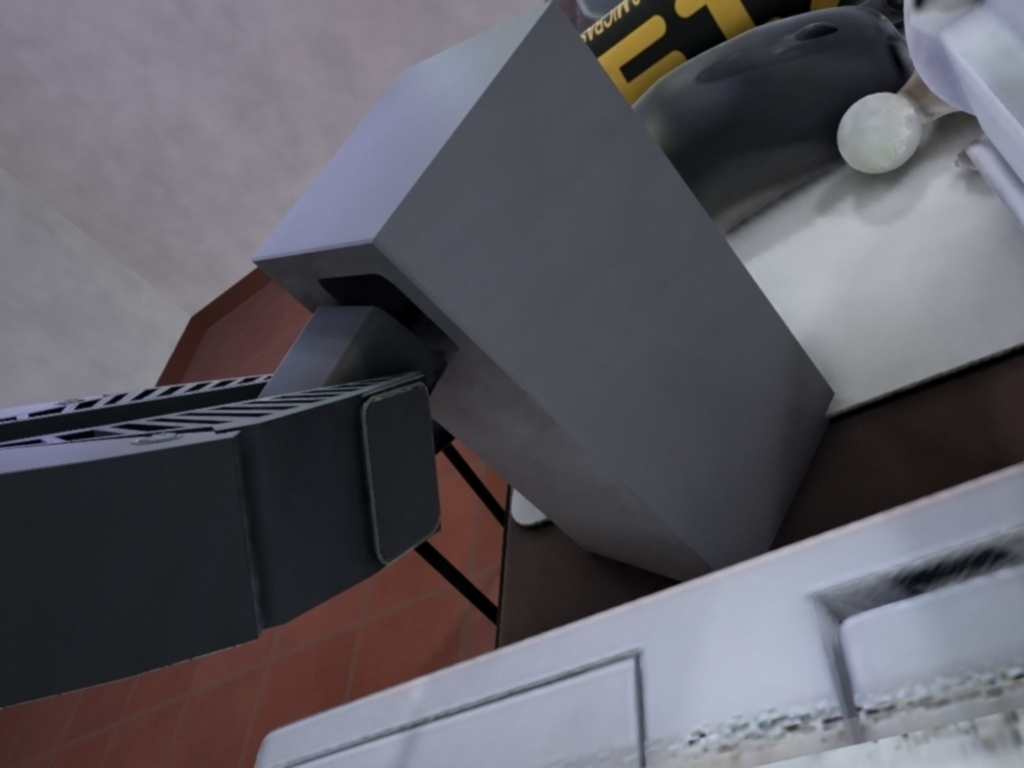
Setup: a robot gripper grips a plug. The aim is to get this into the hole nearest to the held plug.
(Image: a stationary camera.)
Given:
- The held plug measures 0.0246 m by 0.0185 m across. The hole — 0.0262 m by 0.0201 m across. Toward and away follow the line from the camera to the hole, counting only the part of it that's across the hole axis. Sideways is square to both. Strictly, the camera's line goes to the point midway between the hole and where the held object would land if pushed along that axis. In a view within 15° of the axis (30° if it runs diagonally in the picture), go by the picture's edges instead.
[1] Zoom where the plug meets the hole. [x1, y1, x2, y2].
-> [300, 210, 530, 440]
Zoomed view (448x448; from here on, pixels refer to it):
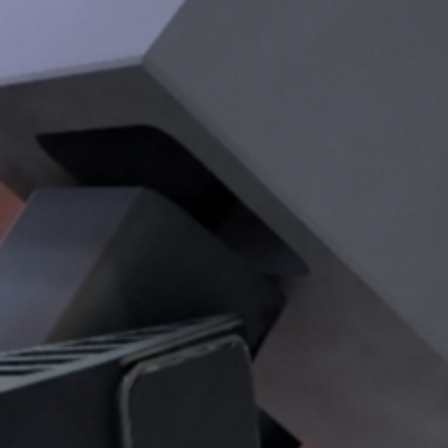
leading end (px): [158, 245]
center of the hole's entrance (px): [168, 203]
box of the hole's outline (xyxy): [25, 122, 322, 277]
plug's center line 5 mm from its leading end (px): [131, 289]
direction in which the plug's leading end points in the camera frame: [0.46, -0.84, 0.29]
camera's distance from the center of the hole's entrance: 14.9 cm
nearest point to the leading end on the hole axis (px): [157, 218]
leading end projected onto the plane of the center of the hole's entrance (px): [168, 231]
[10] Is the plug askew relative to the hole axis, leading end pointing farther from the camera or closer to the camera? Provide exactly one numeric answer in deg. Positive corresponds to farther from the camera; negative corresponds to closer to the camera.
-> -0.9
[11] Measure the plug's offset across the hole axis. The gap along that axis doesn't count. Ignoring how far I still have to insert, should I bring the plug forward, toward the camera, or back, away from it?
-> I should bring it forward.
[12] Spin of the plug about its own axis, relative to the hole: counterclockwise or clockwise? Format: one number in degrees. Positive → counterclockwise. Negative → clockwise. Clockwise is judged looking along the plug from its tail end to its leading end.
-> -1.7
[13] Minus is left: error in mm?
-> 1 mm
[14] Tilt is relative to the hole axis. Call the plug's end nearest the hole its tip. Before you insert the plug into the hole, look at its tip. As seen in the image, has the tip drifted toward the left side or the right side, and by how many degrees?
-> The left side, 3.9 degrees
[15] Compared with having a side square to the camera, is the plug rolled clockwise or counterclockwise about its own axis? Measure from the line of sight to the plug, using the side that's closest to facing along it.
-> clockwise
